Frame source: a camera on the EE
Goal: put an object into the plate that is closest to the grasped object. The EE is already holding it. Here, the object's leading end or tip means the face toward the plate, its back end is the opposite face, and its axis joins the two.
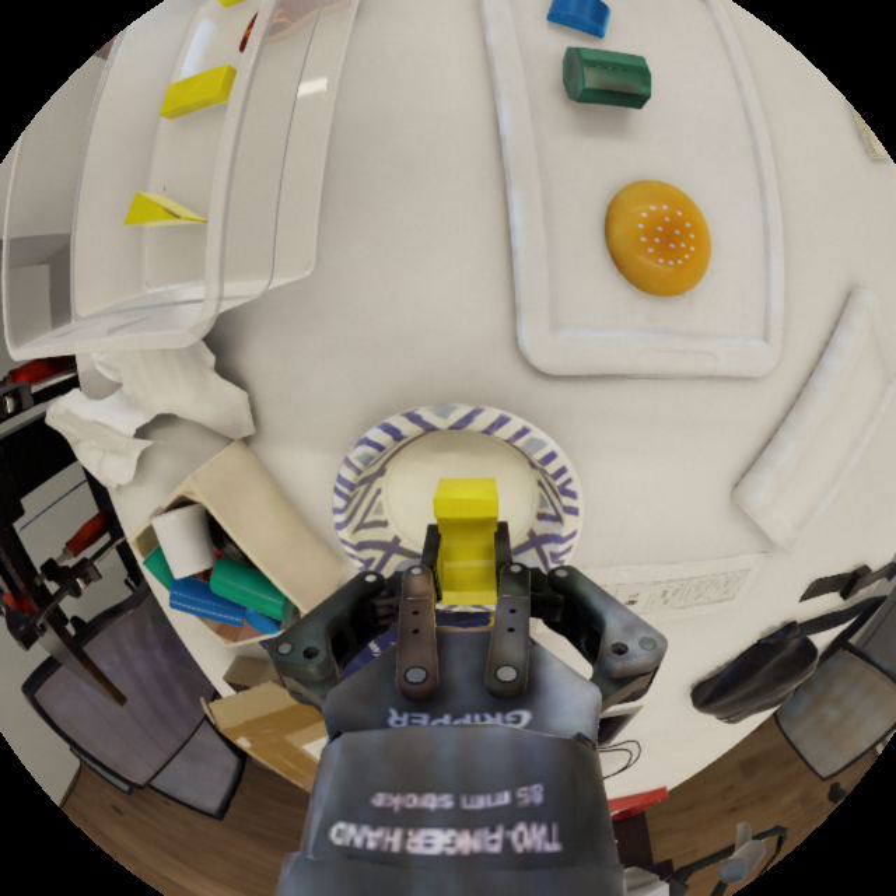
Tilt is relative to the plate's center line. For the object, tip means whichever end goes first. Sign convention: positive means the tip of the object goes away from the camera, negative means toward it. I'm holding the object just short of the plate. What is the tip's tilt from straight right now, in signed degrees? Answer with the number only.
10
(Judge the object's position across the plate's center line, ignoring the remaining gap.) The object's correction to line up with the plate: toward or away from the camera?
Away
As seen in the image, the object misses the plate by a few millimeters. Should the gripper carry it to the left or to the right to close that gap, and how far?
To the left, 7.2 mm
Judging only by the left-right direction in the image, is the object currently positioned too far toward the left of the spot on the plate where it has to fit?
No
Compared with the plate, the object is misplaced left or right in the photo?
Right
